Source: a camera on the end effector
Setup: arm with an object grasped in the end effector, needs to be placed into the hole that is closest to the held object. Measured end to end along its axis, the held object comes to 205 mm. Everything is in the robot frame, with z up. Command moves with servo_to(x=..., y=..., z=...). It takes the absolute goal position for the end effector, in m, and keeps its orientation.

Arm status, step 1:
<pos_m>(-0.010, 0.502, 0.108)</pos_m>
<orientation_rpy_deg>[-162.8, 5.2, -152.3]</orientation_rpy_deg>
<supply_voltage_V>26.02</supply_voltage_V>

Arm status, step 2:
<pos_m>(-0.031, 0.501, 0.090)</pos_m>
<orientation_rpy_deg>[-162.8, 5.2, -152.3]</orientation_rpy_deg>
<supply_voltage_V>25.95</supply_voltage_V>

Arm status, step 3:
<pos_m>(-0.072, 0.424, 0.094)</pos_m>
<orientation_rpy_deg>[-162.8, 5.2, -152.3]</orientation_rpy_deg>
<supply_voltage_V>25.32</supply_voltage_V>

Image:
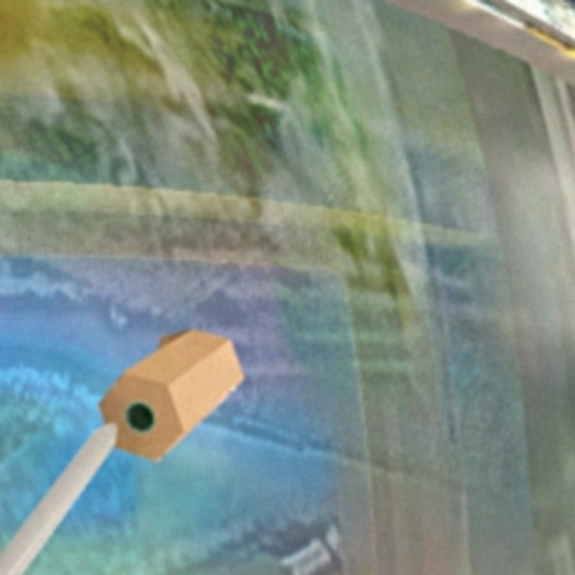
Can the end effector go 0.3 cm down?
servo_to(x=-0.072, y=0.424, z=0.091)
